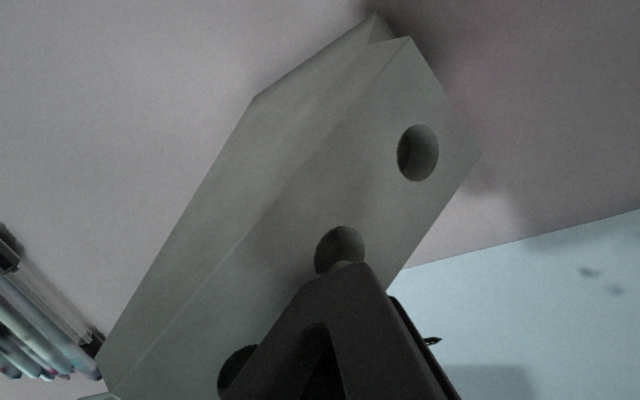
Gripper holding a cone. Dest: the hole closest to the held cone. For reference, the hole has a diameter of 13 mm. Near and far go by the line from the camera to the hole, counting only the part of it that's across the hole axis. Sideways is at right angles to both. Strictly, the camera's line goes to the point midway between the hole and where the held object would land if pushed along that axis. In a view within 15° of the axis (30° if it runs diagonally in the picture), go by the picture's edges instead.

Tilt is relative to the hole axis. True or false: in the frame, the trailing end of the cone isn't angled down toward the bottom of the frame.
False
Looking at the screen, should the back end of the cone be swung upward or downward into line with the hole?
upward
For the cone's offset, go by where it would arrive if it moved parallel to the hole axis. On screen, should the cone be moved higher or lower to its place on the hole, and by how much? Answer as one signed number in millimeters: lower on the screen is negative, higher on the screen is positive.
+4.1 mm
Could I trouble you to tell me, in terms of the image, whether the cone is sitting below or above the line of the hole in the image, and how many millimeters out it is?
Below, 4.1 mm
